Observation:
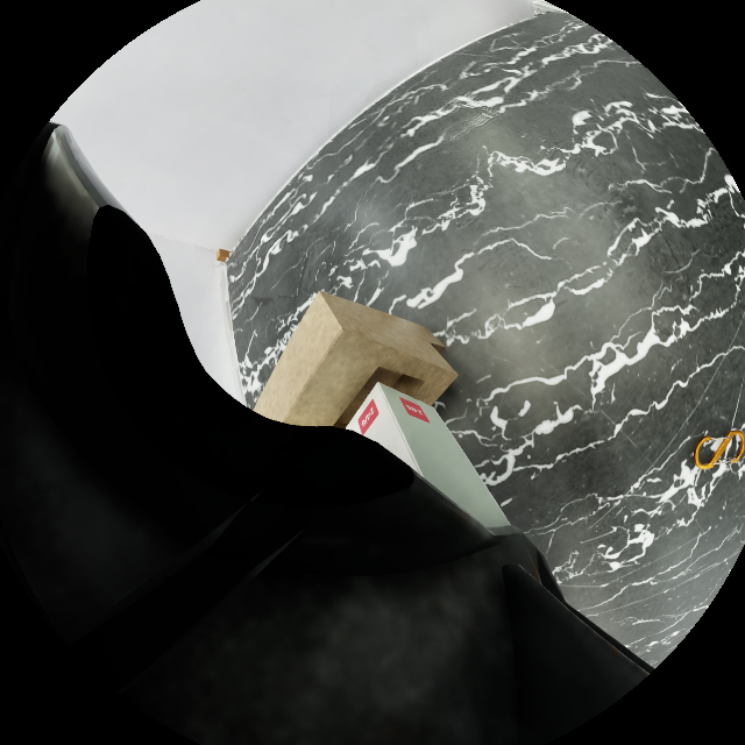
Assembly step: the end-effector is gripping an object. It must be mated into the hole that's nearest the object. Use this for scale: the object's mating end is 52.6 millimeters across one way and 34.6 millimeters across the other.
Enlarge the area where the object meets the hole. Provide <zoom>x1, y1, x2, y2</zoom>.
<zoom>240, 310, 460, 530</zoom>
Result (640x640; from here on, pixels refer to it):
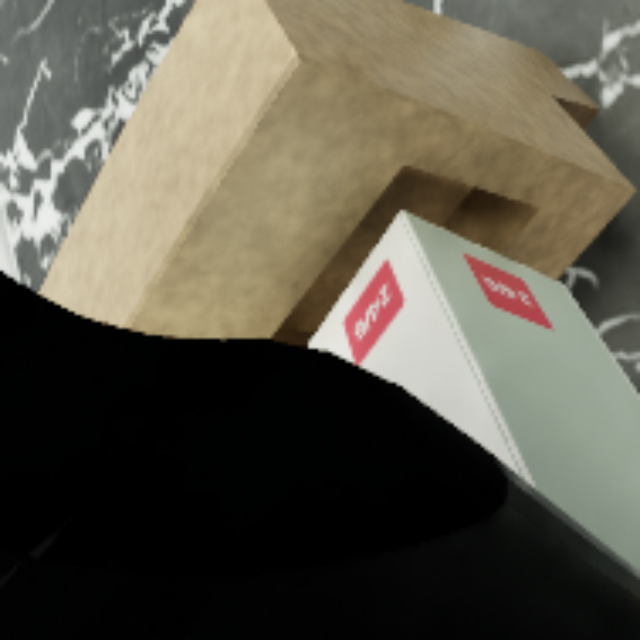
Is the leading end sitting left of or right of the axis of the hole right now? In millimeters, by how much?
Left, 4 mm
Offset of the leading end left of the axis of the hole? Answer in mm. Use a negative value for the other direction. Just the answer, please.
4
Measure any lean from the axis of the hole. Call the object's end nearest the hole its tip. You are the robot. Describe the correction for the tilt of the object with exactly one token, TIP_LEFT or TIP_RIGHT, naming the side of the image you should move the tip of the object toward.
TIP_LEFT
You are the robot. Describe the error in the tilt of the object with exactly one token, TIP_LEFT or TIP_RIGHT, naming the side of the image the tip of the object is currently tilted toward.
TIP_RIGHT
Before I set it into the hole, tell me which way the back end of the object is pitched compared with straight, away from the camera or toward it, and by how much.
Toward the camera by 18.2°
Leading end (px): (399, 366)
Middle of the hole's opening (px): (388, 297)
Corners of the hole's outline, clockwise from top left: (403, 163), (541, 208), (378, 392), (236, 382)
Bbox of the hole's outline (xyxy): [236, 163, 541, 392]
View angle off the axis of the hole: 56.3°
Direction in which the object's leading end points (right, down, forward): [-0.22, -0.46, 0.86]
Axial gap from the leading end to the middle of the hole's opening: 14 mm
